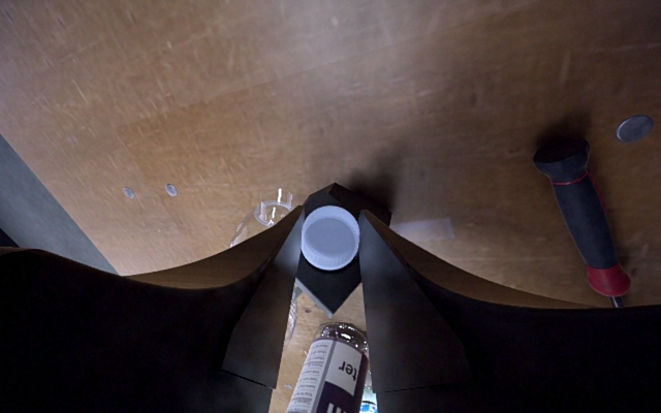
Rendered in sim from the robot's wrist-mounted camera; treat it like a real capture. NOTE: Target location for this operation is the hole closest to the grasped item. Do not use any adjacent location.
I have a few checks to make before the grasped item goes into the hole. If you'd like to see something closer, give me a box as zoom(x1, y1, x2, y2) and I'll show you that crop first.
zoom(260, 190, 380, 310)
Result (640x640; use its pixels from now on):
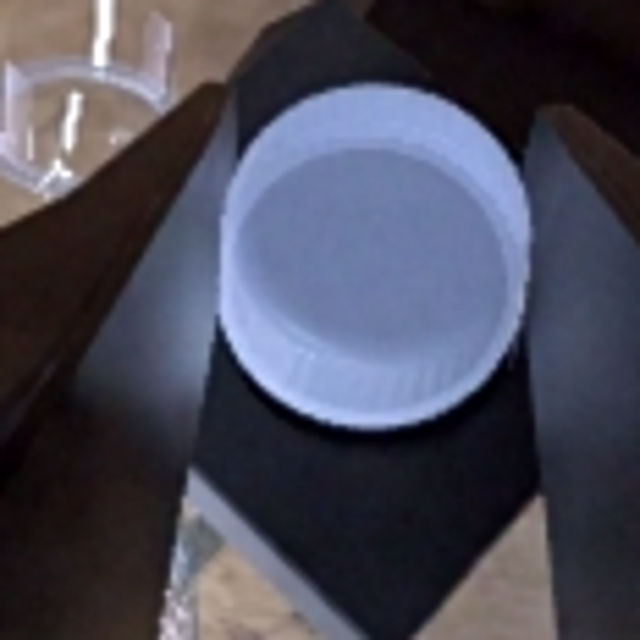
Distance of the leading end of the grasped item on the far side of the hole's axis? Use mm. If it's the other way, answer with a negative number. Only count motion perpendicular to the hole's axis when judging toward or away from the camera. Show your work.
Leading end at (369, 274), hole at (373, 298)
Gap along the axis ≈ 12.8 mm
Pushed straight in, it lands at (361, 320)
Its miss has a component of 23.8 px towards the camera
Scale that way ≈ 9.63 px/mm
Offset = 23.8 / 9.63 = 2.5 mm
Answer: -2.5
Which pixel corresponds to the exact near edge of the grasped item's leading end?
(342, 425)
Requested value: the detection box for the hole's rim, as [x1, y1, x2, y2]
[221, 161, 522, 449]
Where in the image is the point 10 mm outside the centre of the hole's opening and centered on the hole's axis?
(380, 261)
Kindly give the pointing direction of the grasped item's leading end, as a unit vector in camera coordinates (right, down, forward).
[-0.07, 0.46, 0.88]
